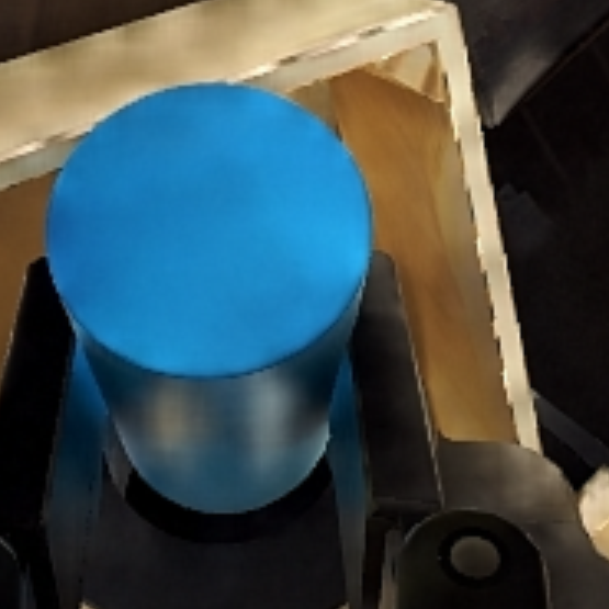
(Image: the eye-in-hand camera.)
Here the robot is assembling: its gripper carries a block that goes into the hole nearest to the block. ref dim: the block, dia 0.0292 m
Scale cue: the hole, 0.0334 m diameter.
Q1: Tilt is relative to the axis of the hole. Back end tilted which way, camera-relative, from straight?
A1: Toward the camera.

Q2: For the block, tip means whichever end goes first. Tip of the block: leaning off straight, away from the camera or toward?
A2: Away
